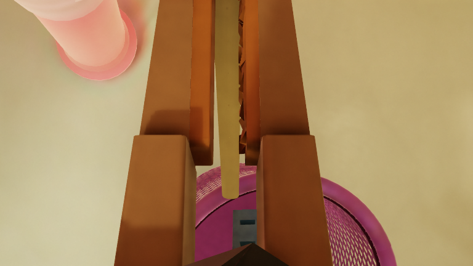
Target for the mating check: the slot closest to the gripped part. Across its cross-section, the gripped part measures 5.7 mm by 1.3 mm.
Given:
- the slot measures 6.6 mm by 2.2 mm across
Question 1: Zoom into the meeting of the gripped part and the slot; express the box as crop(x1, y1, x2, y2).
crop(170, 140, 290, 260)
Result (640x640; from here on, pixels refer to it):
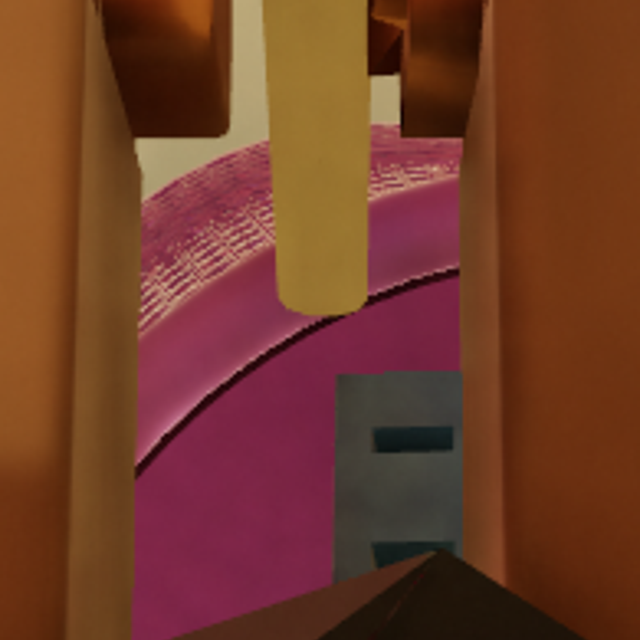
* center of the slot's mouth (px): (412, 555)
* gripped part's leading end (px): (323, 306)
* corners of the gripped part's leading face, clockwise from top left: (285, 296), (361, 298), (360, 316), (285, 315)
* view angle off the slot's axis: 21.8°
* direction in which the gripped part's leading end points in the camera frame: [0.00, 0.52, 0.86]
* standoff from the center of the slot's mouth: 42 mm
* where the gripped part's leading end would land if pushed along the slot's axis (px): (377, 551)
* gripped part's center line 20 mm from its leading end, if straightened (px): (288, 153)
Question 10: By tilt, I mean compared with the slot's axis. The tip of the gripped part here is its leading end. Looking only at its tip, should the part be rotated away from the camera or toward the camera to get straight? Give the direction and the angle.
Toward the camera, 4.1°
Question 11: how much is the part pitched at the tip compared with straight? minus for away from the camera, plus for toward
-4.1°
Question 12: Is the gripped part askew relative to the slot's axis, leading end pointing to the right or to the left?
left
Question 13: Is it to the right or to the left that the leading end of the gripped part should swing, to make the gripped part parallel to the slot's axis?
right
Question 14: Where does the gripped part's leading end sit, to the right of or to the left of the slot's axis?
left
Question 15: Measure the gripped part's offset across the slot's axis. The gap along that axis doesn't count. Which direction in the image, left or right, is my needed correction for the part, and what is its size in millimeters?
Right, 3 mm
